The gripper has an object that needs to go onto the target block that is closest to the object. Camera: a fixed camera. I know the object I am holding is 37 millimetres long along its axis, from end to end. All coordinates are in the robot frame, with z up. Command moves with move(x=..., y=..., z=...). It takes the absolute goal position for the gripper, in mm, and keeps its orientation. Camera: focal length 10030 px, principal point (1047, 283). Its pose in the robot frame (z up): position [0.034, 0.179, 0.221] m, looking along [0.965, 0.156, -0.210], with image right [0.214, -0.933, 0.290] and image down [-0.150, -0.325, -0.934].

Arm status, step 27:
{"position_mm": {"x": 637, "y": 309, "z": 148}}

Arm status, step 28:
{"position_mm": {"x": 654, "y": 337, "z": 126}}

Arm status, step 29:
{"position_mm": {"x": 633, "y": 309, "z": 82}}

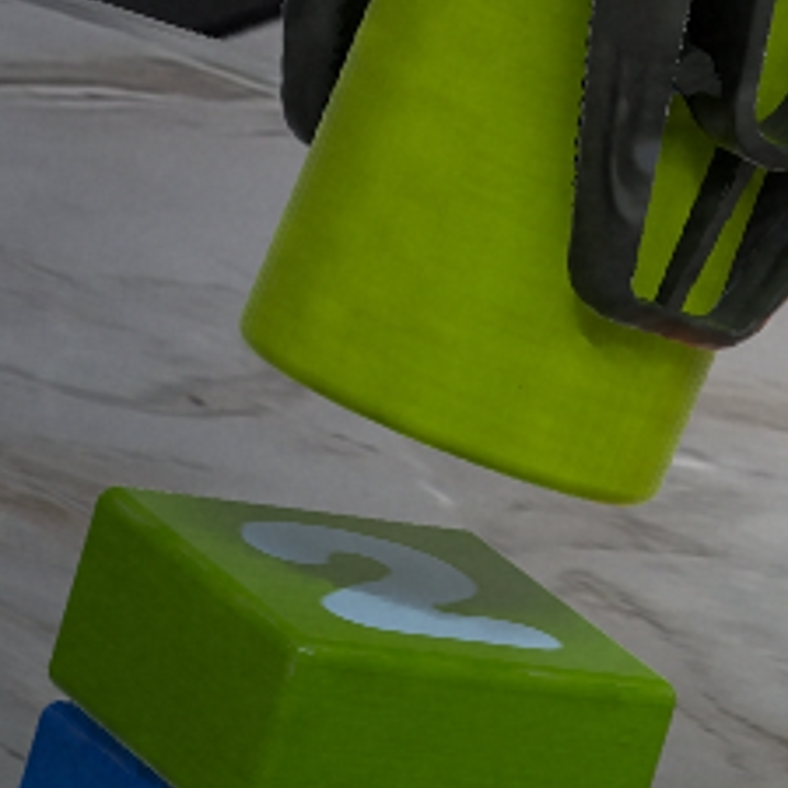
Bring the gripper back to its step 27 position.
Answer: move(x=637, y=309, z=148)
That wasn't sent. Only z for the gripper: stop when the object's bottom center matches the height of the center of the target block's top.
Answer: move(x=633, y=309, z=71)
